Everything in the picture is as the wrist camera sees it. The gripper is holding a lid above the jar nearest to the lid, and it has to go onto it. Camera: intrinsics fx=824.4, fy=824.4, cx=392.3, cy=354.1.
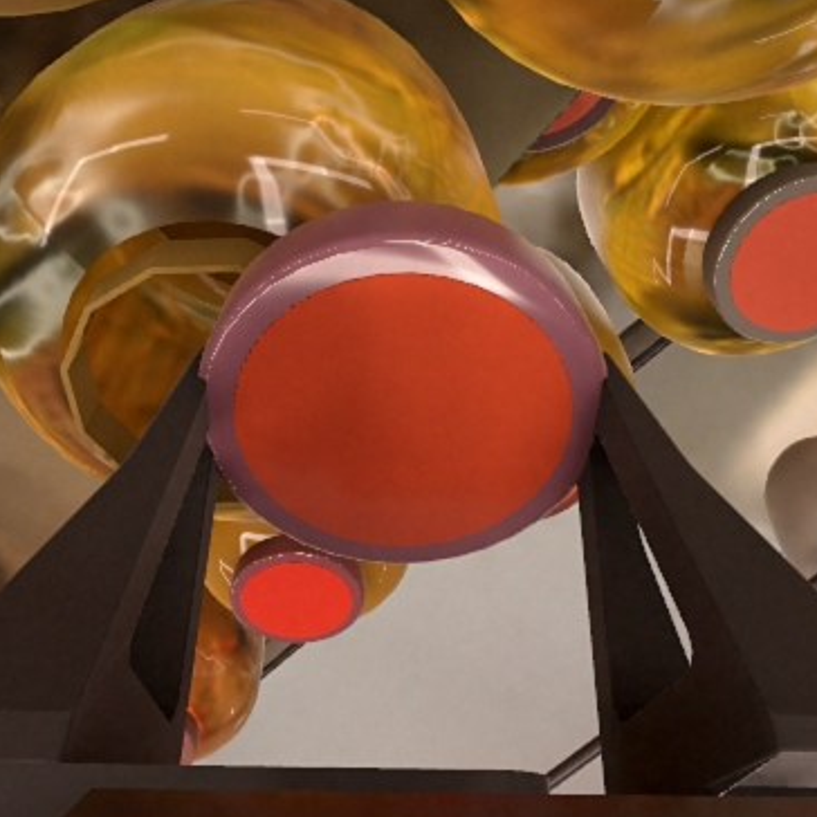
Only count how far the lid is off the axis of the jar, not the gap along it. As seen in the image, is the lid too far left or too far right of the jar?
Too far right
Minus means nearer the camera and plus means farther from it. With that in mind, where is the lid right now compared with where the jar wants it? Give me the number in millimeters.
-15.8 mm
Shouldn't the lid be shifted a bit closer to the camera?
No
